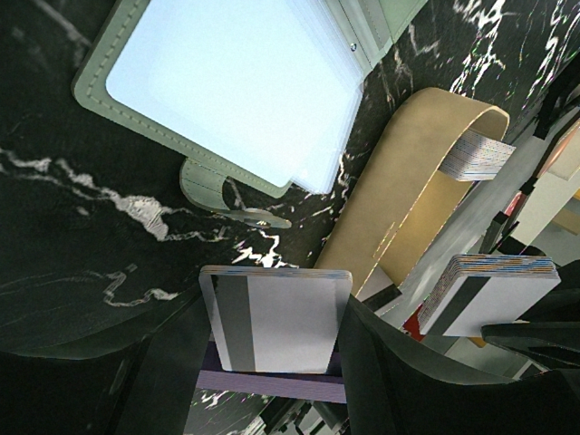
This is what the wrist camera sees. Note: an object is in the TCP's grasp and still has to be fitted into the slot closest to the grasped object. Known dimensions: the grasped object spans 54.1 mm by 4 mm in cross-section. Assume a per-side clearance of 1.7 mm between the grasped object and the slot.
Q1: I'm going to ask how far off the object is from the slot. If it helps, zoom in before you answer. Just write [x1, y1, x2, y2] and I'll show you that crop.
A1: [140, 165, 410, 435]
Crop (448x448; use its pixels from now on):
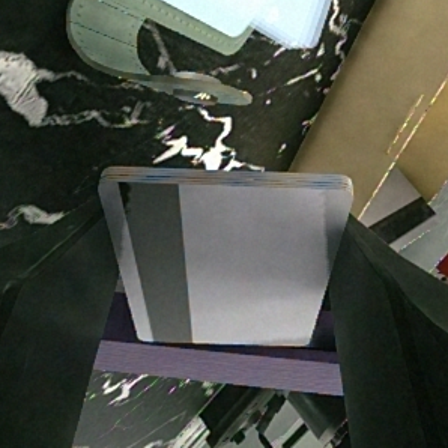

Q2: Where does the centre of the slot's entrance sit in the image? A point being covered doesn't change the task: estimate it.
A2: (263, 333)

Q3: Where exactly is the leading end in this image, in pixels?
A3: (224, 337)

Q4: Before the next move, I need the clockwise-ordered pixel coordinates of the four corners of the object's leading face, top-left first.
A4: (143, 328), (305, 333), (306, 346), (141, 341)

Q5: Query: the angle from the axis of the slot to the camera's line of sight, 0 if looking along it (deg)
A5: 16

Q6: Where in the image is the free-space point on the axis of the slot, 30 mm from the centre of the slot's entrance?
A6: (261, 301)

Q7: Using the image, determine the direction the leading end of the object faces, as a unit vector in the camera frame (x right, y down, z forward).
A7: [-0.04, 0.72, 0.69]

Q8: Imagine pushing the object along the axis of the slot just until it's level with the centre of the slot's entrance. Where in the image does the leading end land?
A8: (225, 340)

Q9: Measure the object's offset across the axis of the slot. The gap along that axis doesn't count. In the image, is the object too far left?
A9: Yes

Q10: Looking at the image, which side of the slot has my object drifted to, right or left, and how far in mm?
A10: Left, 13 mm

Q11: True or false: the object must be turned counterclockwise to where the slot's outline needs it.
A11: False

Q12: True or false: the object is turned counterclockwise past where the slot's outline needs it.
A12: True

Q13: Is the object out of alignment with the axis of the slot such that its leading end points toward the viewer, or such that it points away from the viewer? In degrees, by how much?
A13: 4 degrees toward

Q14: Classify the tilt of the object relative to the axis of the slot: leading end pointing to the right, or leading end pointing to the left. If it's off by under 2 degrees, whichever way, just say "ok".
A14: Left

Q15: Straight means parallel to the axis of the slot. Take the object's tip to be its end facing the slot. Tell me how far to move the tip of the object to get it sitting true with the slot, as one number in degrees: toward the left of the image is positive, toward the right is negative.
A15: -6°

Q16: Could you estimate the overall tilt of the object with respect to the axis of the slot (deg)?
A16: 7
